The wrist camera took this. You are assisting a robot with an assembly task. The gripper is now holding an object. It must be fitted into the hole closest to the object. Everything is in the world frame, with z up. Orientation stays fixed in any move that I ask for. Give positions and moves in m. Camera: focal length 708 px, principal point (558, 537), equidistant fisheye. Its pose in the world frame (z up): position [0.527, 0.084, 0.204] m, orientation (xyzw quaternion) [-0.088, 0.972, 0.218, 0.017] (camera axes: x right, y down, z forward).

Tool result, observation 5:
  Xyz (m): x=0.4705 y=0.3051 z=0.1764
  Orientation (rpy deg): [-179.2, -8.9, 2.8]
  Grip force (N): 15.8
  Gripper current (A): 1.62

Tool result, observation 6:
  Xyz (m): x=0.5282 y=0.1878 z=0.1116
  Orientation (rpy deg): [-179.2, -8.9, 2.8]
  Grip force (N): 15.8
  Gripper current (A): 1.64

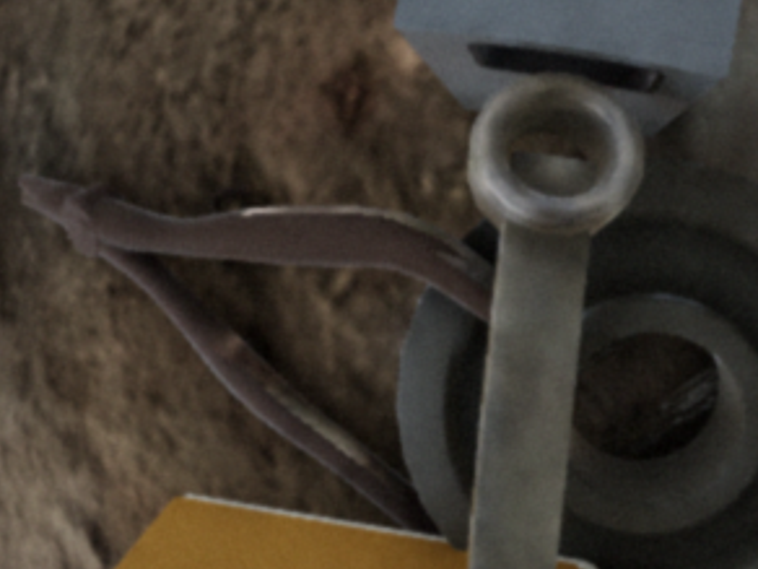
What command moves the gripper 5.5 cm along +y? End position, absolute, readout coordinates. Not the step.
x=0.5282 y=0.2428 z=0.1116
